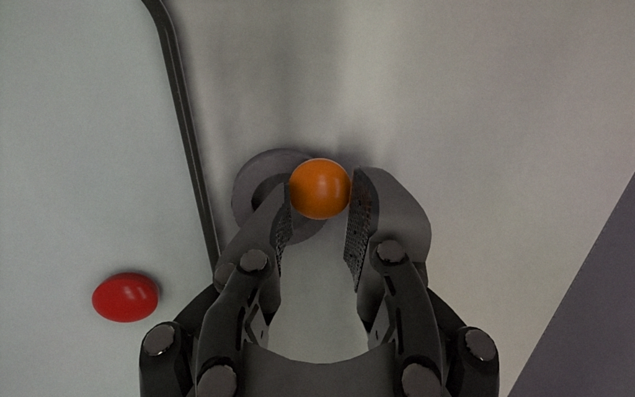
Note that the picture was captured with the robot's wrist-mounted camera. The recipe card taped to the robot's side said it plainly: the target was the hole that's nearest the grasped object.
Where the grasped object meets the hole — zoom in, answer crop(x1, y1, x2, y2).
crop(200, 80, 420, 300)
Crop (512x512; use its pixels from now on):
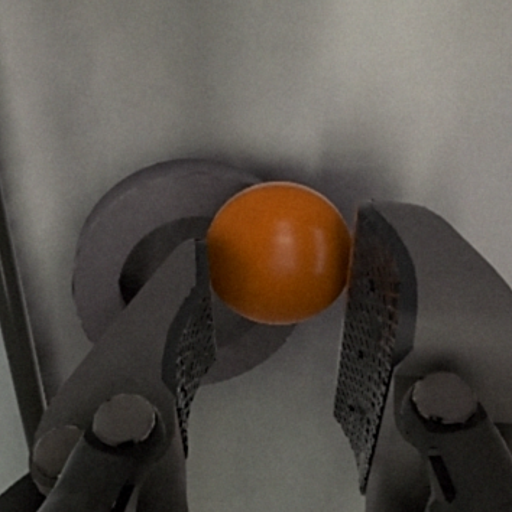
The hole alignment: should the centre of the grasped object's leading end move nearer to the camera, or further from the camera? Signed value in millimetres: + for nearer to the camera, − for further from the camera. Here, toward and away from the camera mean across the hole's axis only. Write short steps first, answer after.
Leading end at (278, 247), hole at (197, 288)
Gap along the axis ≈ 6.2 mm
Pushed straight in, it lands at (271, 236)
Its miss has a component of 20.2 px nearer to the camera
Scale that way ≈ 4.08 px/mm
Offset = 20.2 / 4.08 = 5.0 mm
Answer: -5.0
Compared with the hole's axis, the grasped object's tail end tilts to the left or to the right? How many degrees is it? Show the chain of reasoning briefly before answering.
Leading end at (278, 247)
10 mm back along its center line: (278, 266)
If it were straight, that would be at (290, 266)
The difference has a component of 10.4 px to the left
At about 5.09 px/mm, that's 10.4 / 5.09 = 2.0 mm
Its tail end leans asin(2.0 / 10) = 12° that way, so its leading end points to the right
Answer: 12° left
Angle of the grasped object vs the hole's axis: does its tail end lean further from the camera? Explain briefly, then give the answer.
Leading end at (278, 247)
10 mm back along its center line: (278, 266)
If it were straight, that would be at (290, 266)
The difference has a component of 4.2 px nearer to the camera
At about 4.49 px/mm, that's 4.2 / 4.49 = 0.9 mm
Its tail end leans asin(0.9 / 10) = 5° that way, so its leading end points further from the camera
Answer: No
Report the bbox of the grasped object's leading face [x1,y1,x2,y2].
[209, 179, 348, 308]
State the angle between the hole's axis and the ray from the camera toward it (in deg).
27
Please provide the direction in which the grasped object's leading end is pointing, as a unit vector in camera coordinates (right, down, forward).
[0.00, -0.41, 0.91]
